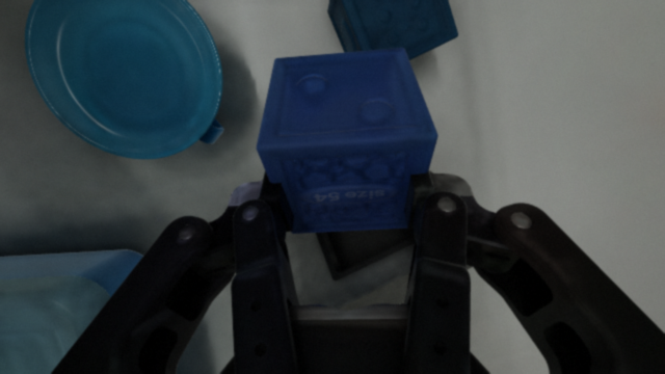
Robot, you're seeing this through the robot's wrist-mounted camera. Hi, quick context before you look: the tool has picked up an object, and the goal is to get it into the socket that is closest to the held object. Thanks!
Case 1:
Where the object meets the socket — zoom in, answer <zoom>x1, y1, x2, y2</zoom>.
<zoom>240, 80, 520, 360</zoom>
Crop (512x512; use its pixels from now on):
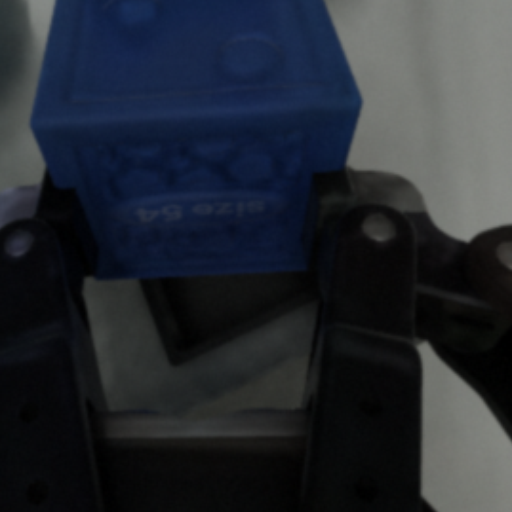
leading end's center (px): [197, 191]
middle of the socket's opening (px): [230, 231]
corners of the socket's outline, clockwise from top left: [121, 209], [270, 134], [369, 260], [179, 356]
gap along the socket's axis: 18.1 mm
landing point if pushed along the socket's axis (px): [214, 227]
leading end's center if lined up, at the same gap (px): [214, 194]
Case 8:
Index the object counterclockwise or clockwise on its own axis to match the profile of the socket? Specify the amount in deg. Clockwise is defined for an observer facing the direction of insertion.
counterclockwise, 18.8 degrees
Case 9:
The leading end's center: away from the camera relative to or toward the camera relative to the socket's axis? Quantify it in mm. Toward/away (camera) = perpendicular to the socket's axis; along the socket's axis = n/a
away, 3.7 mm
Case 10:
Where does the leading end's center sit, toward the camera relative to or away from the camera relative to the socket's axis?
away
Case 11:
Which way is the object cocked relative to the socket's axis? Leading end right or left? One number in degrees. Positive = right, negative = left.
-13.3
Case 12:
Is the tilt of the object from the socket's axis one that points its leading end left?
yes
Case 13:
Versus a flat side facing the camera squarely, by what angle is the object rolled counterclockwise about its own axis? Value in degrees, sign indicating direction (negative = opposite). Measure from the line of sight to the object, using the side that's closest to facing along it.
0.8
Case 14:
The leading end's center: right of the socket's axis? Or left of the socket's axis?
left
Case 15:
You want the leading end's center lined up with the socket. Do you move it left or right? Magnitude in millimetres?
right, 3.7 mm
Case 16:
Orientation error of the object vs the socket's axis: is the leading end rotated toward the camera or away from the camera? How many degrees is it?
away, 4.1 degrees
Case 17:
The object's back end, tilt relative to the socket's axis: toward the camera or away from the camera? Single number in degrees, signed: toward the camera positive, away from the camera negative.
4.1
